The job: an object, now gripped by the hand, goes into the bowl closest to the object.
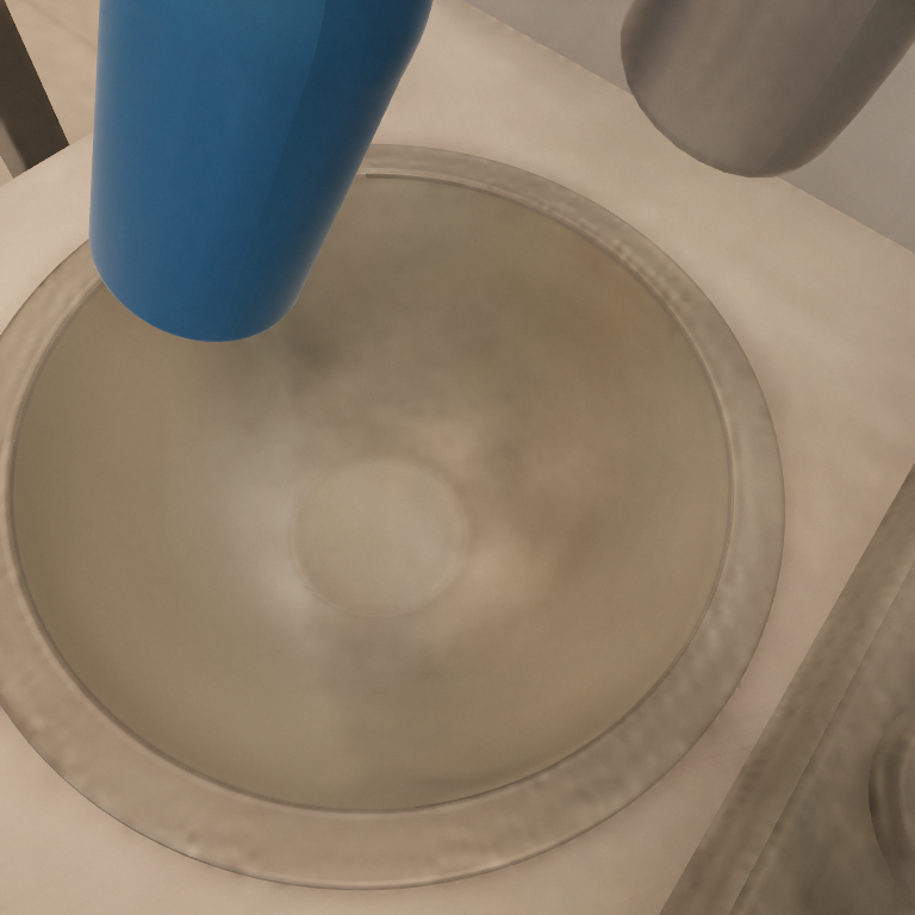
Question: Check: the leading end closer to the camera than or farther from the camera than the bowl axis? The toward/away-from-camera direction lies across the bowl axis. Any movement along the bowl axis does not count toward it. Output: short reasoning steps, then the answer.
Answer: Leading end at (200, 260), bowl at (385, 422)
Gap along the axis ≈ 39.3 mm
Pushed straight in, it lands at (243, 395)
Its miss has a component of 48.7 px farther from the camera
Scale that way ≈ 4.23 px/mm
Offset = 48.7 / 4.23 = 11.5 mm
Final answer: farther
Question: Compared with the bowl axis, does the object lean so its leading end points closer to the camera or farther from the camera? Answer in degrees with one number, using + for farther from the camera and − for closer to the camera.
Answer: 8
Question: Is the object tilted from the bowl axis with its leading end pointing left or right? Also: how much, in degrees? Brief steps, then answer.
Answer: Leading end at (200, 260)
30 mm back along its center line: (236, 118)
If it were straight, that would be at (145, 89)
The difference has a component of 84.6 px right
At about 8.42 px/mm, that's 84.6 / 8.42 = 10.0 mm
Its back end leans asin(10.0 / 30) = 19° that way, so its leading end points left
Final answer: 19 deg left
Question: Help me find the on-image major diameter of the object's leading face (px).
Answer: 212
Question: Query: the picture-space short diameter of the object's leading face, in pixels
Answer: 159
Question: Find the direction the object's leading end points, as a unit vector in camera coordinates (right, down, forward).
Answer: [-0.43, 0.37, 0.82]
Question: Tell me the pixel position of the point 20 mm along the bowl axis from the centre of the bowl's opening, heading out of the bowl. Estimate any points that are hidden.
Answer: (384, 366)
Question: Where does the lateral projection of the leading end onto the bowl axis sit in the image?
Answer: (384, 295)
